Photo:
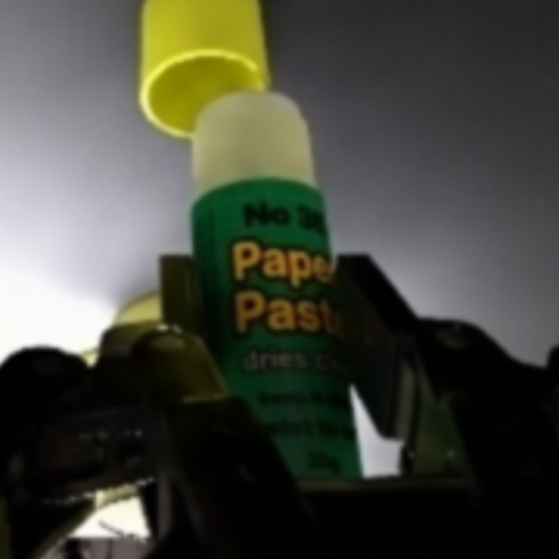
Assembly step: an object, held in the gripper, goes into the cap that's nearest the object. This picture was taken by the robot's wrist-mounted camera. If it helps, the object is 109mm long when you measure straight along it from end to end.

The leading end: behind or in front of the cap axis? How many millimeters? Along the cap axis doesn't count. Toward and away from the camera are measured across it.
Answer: 5.6 mm behind

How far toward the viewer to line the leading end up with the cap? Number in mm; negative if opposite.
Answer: +5.6

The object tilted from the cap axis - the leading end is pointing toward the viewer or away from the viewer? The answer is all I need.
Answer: toward

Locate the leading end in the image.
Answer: [247, 119]

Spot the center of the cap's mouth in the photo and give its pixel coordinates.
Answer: [205, 97]

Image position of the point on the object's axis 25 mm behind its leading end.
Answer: [256, 212]

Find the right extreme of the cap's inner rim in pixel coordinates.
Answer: [264, 91]

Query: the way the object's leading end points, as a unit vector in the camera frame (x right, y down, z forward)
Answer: [-0.02, -0.89, 0.45]

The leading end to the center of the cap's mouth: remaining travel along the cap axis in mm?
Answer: 3.2 mm

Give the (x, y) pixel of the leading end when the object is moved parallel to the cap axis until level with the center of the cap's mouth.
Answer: [246, 109]
